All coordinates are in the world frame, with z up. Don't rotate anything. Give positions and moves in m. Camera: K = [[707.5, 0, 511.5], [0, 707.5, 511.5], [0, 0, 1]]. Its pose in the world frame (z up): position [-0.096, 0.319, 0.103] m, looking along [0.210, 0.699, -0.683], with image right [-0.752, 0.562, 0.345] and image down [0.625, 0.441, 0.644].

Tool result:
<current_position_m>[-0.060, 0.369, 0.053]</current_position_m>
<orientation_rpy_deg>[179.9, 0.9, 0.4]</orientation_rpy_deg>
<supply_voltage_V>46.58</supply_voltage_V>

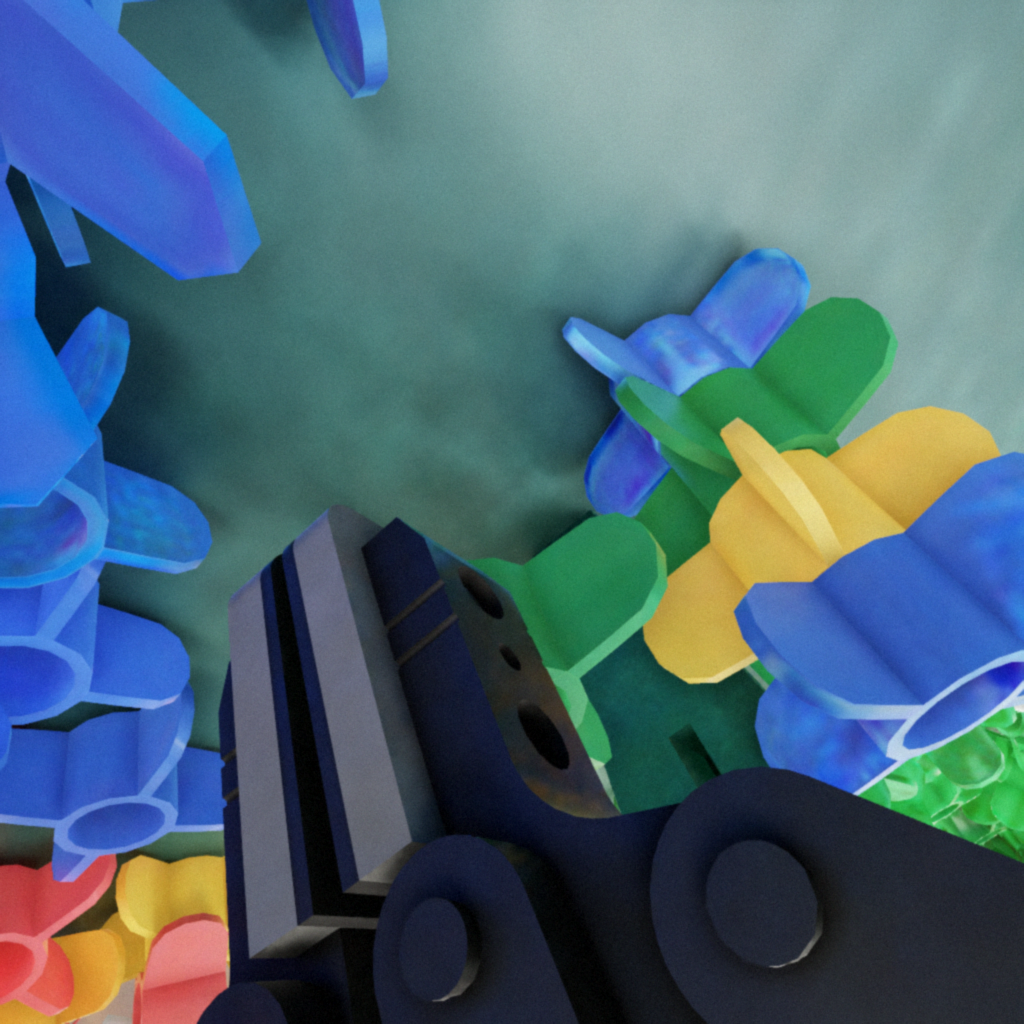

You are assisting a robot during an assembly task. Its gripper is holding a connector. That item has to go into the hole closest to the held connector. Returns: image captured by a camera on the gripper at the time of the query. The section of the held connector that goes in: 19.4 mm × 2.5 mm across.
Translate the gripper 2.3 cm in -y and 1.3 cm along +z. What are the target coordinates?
[-0.060, 0.346, 0.066]
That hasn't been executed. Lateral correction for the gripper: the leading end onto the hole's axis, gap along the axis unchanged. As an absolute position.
[-0.068, 0.369, 0.064]
